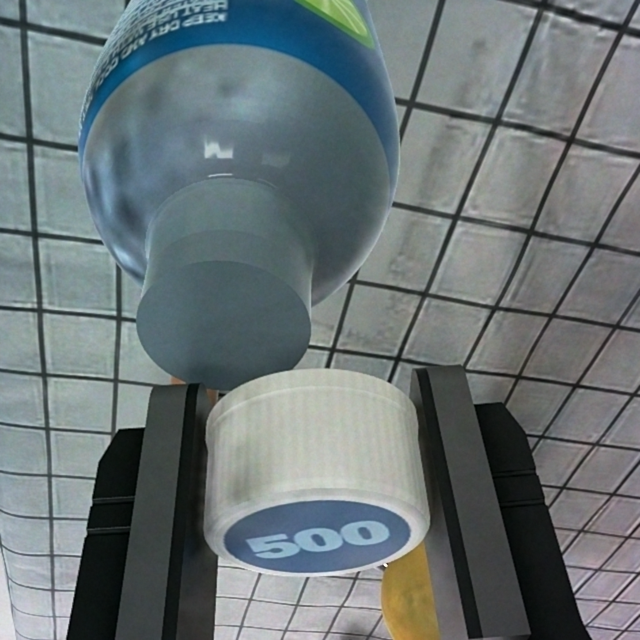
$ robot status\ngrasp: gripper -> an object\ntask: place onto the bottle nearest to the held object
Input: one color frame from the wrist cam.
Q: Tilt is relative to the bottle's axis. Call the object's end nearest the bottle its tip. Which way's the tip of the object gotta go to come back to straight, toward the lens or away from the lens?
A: Away
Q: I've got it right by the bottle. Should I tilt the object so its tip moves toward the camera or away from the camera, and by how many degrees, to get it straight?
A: Tip away from the camera, 10°
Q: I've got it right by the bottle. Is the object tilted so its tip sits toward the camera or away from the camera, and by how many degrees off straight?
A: Tip toward the camera, 10°
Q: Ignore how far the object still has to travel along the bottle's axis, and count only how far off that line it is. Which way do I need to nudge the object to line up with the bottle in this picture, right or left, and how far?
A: Left, 13.3 mm
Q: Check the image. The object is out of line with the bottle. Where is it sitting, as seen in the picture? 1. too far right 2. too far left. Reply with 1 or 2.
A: 1
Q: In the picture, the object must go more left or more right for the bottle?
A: More left
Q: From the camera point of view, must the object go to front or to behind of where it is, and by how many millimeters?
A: To front, 12.2 mm
